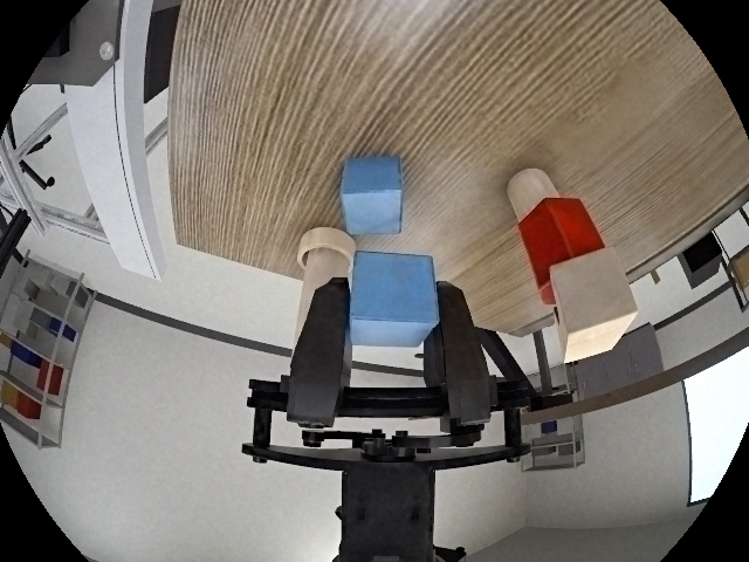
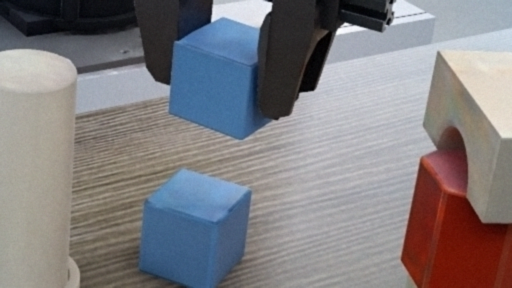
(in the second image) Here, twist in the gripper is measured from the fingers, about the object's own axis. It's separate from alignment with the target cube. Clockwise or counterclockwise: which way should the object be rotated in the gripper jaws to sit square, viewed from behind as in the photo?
Counterclockwise

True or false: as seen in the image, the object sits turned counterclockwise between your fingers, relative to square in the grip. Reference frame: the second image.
False

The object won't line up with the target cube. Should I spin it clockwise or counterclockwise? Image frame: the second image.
Spin it 8° counterclockwise.

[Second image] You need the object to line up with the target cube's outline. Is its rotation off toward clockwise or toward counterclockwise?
It's off toward clockwise.

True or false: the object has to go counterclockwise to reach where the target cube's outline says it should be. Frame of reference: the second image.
True.

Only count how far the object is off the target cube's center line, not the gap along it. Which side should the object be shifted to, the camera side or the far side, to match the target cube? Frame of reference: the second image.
The far side, 2.5 mm.

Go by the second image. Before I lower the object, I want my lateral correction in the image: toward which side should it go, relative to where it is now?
The left.

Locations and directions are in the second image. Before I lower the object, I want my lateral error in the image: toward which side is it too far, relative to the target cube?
The right.
